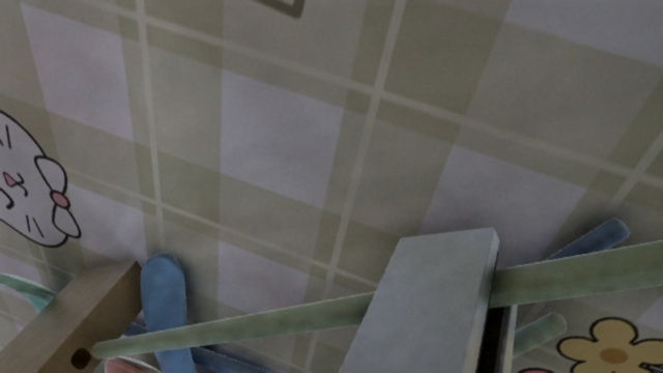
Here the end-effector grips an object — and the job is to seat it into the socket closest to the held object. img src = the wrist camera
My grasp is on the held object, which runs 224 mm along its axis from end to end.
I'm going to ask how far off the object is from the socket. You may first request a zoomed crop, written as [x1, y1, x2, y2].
[40, 263, 150, 373]
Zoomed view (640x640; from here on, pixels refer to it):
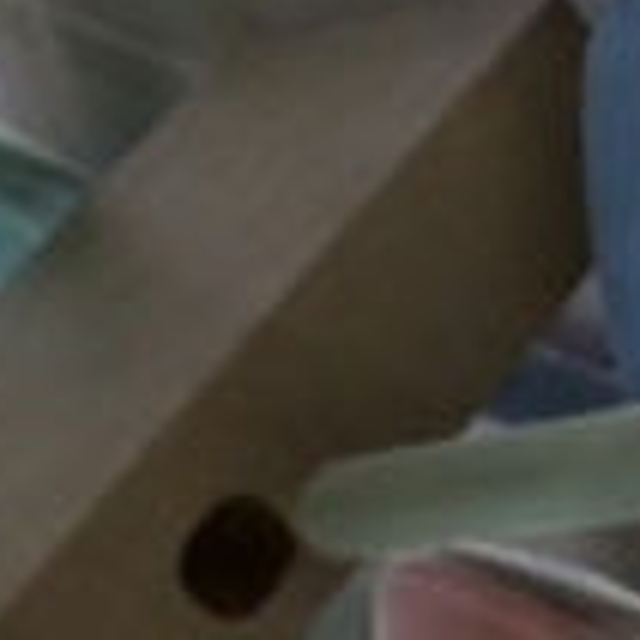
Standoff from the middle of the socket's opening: 5.2 mm
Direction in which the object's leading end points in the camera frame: [-0.86, 0.25, 0.44]
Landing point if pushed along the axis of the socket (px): (274, 514)
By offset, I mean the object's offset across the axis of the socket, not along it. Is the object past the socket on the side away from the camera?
Yes
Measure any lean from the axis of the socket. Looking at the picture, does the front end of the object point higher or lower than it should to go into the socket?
lower
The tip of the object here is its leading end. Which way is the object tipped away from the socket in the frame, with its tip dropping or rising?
dropping
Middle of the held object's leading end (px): (326, 511)
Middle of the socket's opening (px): (237, 556)
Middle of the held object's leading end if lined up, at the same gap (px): (290, 554)
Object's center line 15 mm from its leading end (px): (501, 484)
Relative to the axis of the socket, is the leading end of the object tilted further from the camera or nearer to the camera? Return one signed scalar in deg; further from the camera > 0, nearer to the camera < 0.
-3.5
